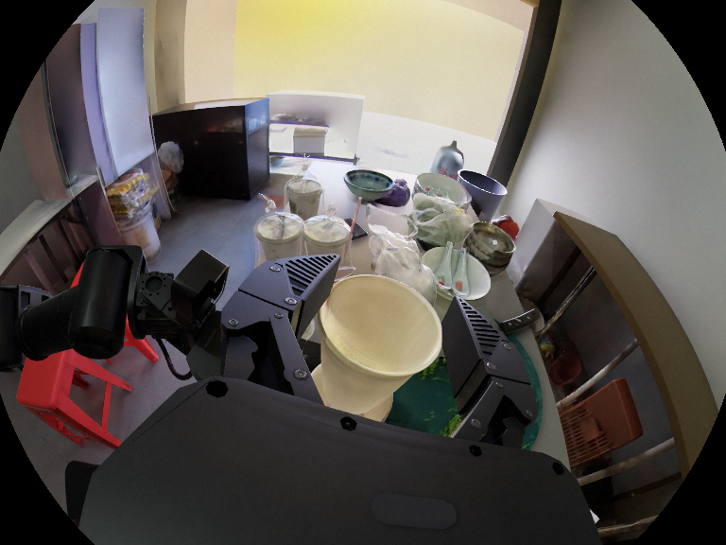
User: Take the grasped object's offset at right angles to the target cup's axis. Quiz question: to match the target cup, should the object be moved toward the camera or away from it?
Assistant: Toward it
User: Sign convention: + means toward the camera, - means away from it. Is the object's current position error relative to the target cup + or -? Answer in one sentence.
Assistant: The error is -.
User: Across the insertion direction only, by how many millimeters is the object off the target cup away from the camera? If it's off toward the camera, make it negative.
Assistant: +4.0 mm
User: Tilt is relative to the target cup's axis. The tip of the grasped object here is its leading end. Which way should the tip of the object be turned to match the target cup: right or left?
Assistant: Right
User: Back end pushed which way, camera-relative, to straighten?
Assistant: Toward the camera.
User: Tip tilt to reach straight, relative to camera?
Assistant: 5° away from the camera.
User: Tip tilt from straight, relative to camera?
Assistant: 5° toward the camera.
